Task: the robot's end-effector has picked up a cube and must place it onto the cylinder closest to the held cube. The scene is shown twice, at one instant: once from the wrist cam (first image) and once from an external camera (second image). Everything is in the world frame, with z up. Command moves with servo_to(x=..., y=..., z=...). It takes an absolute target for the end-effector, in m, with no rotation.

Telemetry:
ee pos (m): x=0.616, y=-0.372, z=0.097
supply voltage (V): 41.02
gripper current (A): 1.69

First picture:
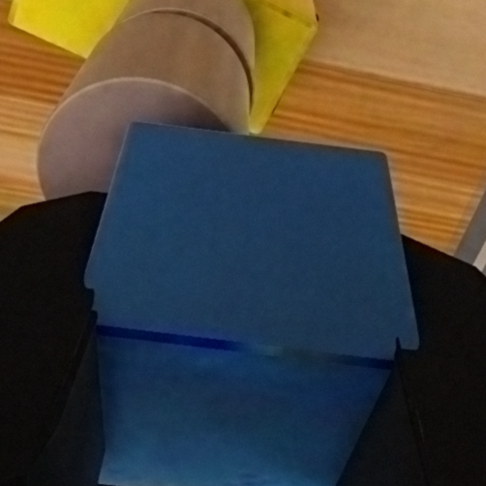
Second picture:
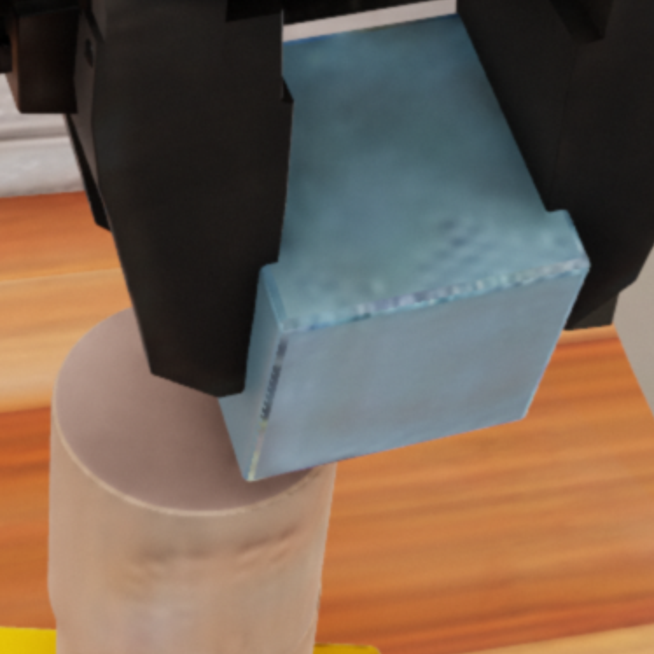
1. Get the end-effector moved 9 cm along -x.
servo_to(x=0.526, y=-0.372, z=0.097)

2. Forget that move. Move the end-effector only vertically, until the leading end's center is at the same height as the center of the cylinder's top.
servo_to(x=0.616, y=-0.372, z=0.089)
